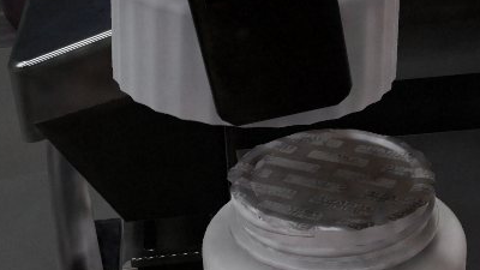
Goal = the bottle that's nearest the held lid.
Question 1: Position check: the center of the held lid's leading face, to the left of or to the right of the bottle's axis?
Left
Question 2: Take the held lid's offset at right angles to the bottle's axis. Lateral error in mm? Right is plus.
-13.8 mm
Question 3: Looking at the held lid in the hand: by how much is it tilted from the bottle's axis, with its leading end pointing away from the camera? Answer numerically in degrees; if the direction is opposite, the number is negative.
-1
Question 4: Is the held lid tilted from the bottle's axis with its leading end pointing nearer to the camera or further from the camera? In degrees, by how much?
1 deg nearer
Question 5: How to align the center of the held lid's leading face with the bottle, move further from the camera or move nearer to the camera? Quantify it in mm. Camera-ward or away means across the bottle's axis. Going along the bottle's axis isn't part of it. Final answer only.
1.4 mm further
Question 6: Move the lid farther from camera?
Yes
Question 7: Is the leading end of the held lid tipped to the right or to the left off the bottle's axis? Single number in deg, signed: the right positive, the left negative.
-3
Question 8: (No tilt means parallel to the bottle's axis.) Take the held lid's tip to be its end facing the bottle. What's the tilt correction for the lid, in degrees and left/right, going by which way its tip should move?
3° right
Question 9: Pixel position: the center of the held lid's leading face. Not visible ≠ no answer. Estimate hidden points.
[254, 67]
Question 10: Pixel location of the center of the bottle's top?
[331, 173]
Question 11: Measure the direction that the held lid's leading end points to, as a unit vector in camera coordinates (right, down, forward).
[-0.03, 0.89, 0.45]
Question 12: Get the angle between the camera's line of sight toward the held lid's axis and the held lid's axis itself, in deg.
68
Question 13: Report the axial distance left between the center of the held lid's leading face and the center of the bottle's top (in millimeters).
23.4
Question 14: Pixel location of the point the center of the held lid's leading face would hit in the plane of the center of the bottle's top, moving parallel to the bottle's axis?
[260, 179]
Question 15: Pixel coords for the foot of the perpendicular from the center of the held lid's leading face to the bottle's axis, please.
[330, 62]
